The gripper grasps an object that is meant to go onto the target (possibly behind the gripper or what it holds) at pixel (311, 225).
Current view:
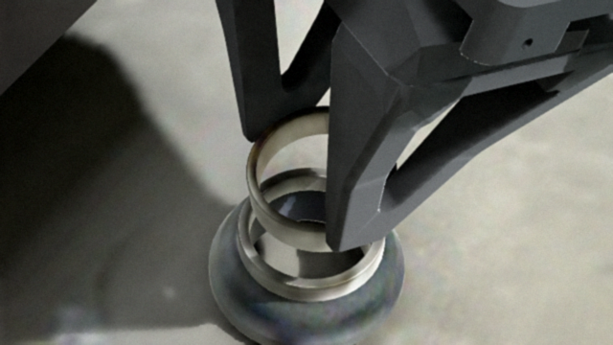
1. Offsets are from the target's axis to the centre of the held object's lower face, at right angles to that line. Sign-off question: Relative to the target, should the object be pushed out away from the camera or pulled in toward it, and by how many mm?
In toward the camera, 1 mm
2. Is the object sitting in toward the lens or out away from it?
out
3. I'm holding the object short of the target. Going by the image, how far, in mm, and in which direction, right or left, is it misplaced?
2 mm, right
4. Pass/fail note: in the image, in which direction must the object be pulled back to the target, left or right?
Left
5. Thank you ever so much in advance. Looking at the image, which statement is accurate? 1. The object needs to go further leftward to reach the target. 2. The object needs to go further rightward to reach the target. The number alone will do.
1
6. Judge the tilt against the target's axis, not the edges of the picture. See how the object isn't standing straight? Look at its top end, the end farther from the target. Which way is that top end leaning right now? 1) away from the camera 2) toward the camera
2
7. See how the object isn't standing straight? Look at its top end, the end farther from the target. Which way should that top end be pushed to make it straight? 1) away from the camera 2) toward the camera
1
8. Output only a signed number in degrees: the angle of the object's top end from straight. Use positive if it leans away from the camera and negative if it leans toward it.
-5
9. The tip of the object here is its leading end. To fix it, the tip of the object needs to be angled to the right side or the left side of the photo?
It needs to be angled to the left side.
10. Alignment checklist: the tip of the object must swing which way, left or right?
left
